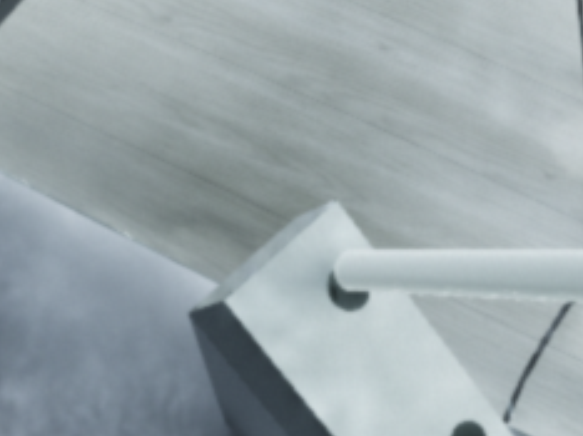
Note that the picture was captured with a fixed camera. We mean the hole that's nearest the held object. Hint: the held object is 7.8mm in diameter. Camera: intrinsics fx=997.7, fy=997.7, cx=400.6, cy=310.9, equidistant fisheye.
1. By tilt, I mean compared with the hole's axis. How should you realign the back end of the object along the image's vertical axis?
Tilt it up

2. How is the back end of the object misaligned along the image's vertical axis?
Tilted down

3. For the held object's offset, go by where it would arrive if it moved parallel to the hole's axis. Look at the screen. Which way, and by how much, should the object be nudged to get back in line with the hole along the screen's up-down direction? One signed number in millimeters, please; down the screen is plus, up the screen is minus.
+3.0 mm

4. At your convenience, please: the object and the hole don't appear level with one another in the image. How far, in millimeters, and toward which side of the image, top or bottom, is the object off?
Toward the top, 3.0 mm

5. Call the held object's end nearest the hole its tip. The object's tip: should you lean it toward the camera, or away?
away

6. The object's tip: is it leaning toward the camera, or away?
toward

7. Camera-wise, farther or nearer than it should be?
Nearer
